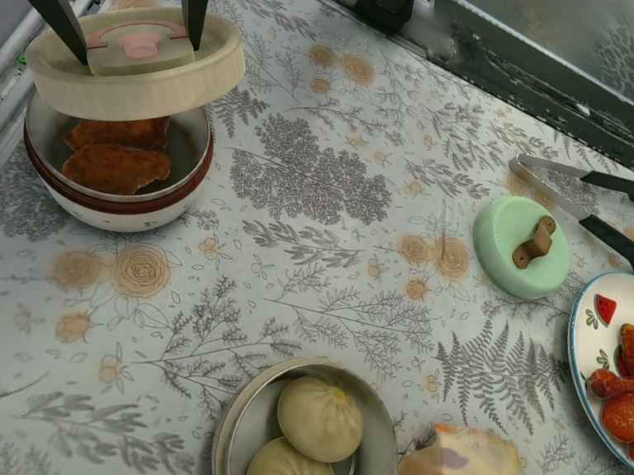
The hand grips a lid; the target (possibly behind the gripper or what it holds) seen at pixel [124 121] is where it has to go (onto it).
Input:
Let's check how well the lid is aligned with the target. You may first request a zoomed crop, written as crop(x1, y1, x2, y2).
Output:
crop(0, 0, 390, 390)
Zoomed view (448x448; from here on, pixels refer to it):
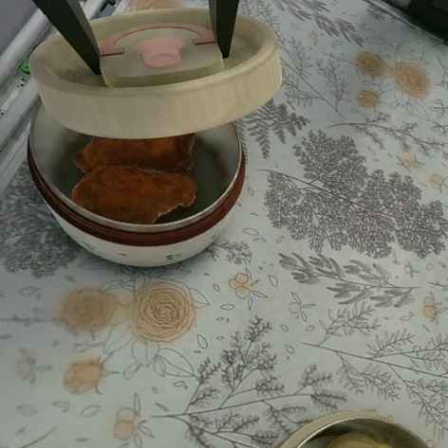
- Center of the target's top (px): (143, 139)
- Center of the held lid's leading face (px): (169, 83)
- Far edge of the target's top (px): (142, 59)
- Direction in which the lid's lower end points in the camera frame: [-0.01, 0.72, 0.70]
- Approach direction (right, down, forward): [-0.36, 0.32, 0.88]
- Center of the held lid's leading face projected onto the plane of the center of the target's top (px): (168, 120)
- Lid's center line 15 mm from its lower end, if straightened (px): (169, 63)
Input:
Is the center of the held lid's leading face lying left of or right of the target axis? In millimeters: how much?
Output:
13.6 mm right
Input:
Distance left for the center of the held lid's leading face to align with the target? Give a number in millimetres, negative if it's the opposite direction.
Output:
13.6
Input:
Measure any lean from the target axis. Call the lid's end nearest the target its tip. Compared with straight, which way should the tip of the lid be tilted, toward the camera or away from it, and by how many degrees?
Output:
Away from the camera, 29°
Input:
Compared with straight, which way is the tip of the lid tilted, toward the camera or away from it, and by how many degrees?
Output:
Toward the camera, 29°
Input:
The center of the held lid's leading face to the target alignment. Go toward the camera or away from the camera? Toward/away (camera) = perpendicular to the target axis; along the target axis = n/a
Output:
Toward
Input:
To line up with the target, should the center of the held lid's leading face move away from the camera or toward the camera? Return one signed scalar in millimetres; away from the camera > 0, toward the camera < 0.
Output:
-13.8
